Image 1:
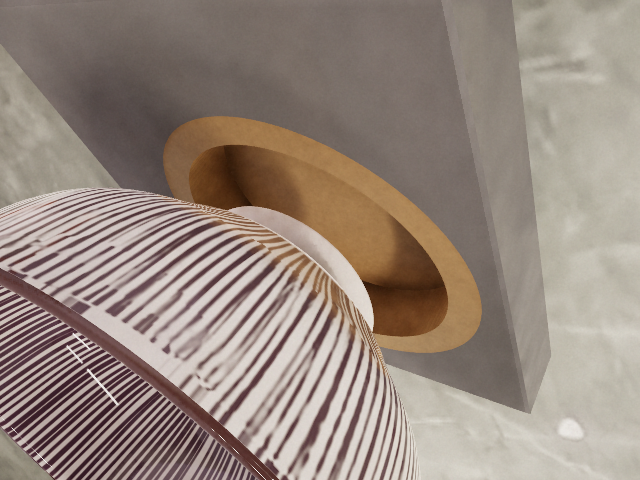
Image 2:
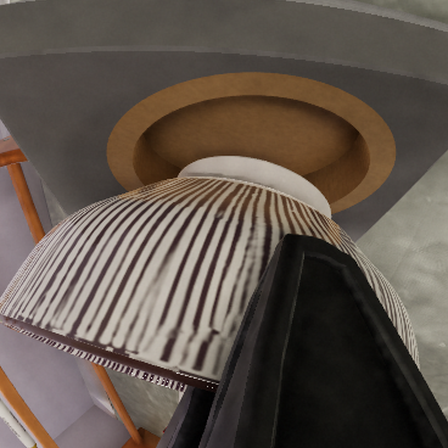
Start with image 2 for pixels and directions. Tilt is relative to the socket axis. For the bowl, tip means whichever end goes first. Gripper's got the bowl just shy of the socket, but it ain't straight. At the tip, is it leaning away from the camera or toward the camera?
Away
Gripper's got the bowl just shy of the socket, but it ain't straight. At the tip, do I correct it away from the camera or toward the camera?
Toward
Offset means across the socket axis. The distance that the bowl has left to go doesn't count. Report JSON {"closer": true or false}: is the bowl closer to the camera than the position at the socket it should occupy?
{"closer": false}
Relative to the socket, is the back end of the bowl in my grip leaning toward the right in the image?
No
